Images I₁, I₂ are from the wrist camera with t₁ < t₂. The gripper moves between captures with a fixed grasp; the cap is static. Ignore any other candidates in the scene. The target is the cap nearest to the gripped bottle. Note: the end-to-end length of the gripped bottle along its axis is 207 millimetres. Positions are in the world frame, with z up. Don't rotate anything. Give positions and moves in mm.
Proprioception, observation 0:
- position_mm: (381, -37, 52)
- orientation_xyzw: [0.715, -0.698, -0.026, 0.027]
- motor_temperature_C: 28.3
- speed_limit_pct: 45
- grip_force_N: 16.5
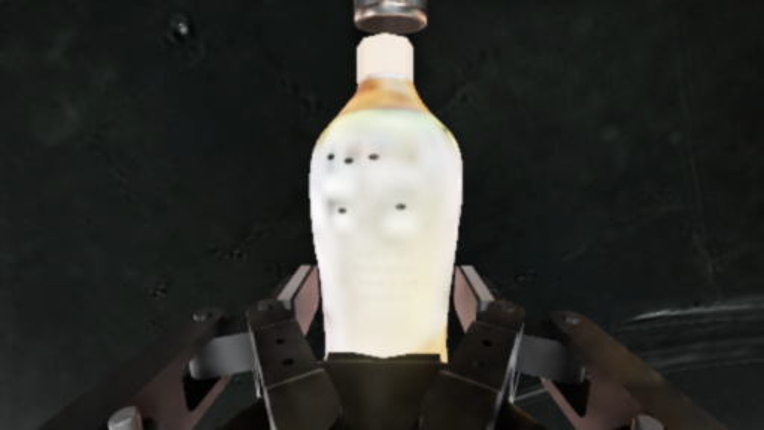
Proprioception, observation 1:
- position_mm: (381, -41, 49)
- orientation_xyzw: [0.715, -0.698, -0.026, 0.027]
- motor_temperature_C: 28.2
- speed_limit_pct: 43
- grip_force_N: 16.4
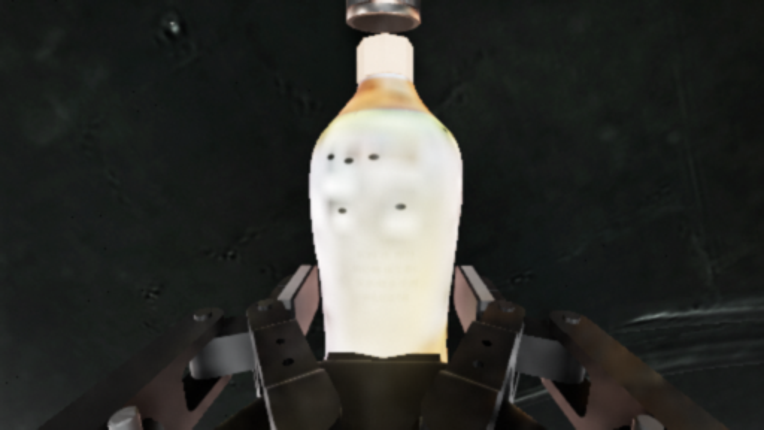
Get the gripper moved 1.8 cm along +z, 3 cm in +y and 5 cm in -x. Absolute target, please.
(331, -11, 67)
